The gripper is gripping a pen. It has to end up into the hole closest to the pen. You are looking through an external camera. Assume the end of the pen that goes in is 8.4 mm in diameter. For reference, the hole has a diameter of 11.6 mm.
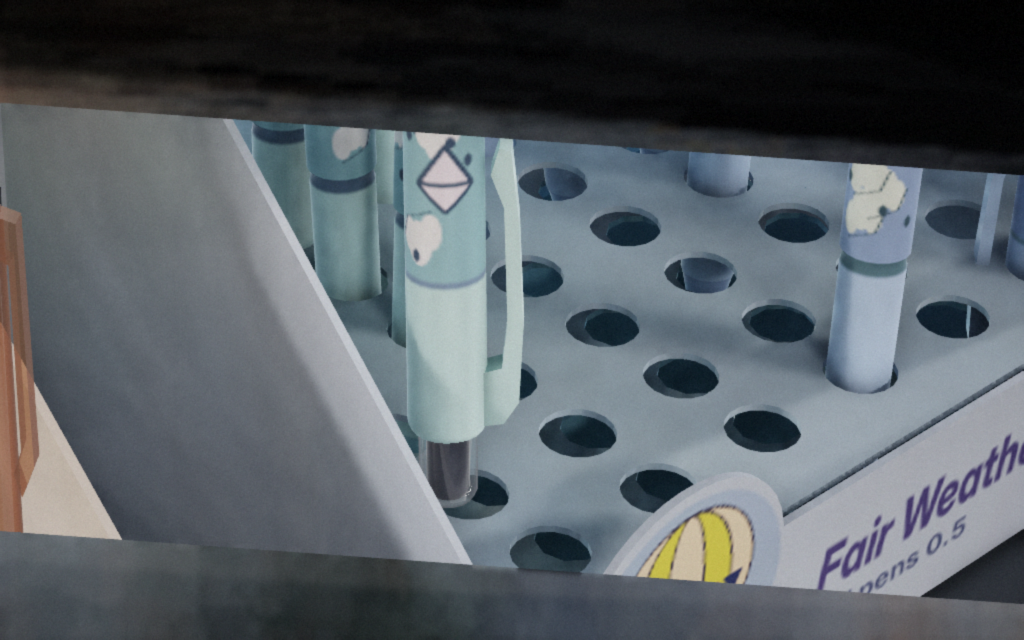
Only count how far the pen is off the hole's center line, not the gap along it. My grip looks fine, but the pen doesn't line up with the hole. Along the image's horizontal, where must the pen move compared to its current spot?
To the right of it.
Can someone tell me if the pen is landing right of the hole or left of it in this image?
It's landing left of it.
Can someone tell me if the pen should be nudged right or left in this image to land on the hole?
It should be nudged right.
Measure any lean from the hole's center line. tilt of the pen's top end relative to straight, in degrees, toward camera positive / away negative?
-8°
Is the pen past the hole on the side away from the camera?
No
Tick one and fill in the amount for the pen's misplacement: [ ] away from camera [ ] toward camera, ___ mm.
Toward camera, 3.3 mm
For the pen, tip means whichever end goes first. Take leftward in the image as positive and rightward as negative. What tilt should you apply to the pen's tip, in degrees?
2°
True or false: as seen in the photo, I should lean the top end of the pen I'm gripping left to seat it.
False
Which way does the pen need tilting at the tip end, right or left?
Left
